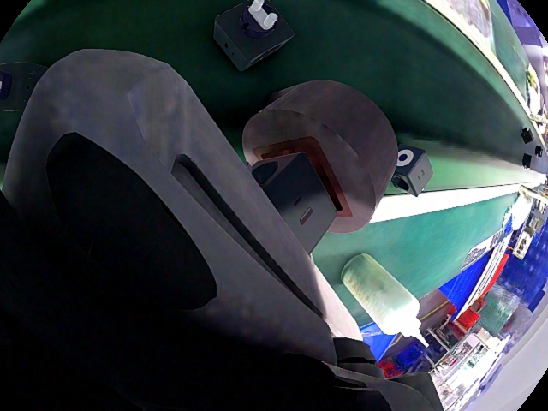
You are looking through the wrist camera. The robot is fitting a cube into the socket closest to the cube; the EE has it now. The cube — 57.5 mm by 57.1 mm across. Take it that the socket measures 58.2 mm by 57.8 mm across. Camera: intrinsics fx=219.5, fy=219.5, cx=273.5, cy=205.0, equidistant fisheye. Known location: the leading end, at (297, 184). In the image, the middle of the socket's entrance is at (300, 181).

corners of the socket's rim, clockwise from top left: (259, 154), (311, 145), (344, 211), (292, 205)
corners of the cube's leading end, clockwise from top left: (259, 159), (306, 150), (339, 212), (291, 207)
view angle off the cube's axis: 57°
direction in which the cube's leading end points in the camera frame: [0.61, -0.67, 0.41]
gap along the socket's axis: 2.4 mm
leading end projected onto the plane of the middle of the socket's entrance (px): (299, 182)
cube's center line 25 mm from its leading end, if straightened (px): (278, 206)
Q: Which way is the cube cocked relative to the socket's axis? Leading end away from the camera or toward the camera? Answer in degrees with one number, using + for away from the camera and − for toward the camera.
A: 1
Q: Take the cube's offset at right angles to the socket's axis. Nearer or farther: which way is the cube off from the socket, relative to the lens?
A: Farther
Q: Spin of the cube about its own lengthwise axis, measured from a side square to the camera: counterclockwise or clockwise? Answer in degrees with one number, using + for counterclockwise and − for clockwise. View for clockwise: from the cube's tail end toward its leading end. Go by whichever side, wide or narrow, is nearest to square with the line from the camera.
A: -30
